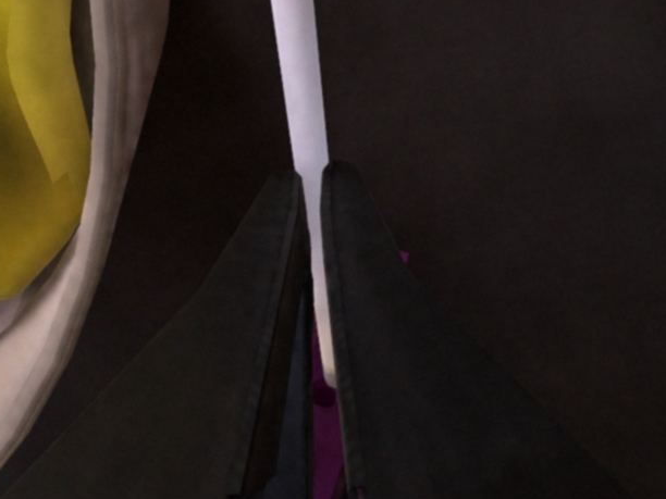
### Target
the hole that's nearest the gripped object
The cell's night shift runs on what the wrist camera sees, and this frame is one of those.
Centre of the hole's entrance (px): (325, 392)
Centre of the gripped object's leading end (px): (336, 378)
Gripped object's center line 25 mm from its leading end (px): (331, 331)
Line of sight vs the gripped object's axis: 22°
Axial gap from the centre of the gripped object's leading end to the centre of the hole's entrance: 4.3 mm
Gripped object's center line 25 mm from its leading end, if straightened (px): (337, 333)
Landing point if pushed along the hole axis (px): (336, 384)

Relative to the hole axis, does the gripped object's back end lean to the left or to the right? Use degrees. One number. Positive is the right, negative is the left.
-3

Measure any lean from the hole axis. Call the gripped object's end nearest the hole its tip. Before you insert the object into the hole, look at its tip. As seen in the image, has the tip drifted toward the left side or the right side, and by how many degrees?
The right side, 3 degrees

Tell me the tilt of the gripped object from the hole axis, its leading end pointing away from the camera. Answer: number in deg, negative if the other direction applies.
-1

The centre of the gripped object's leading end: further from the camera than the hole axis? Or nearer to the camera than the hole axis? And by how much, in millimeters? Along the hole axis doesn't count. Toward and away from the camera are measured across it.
Further, 1.9 mm

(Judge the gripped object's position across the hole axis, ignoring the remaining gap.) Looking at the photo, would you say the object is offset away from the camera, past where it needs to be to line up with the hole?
Yes
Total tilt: 3°
